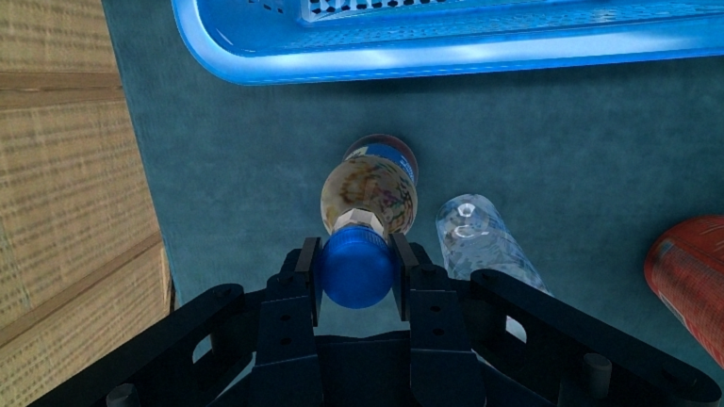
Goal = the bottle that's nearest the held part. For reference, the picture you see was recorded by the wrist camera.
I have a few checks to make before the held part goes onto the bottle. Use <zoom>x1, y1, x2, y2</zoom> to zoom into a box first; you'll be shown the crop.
<zoom>320, 170, 450, 300</zoom>
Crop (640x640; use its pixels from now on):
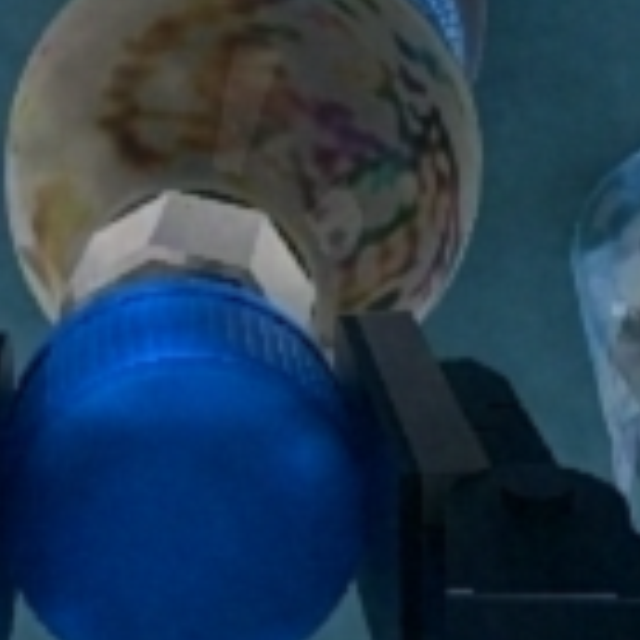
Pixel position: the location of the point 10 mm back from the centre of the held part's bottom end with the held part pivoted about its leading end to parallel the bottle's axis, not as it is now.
(160, 496)
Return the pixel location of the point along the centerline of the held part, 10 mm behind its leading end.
(182, 486)
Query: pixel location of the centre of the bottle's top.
(173, 365)
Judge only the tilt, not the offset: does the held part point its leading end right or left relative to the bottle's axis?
Left
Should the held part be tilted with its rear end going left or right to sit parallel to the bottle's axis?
Left
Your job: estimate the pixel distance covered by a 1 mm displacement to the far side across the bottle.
9.3
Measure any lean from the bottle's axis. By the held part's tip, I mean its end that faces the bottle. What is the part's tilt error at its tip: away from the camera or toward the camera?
The tip is off by 8.3° away from the camera.
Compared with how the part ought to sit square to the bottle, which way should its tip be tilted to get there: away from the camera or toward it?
Toward it
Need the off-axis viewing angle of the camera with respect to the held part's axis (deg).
23.1
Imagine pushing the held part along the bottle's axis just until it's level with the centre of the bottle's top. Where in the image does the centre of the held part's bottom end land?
(195, 383)
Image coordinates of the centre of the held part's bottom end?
(178, 439)
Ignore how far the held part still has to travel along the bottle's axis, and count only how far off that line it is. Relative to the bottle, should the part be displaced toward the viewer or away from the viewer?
Toward the viewer
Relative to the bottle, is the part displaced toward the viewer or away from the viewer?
Away from the viewer
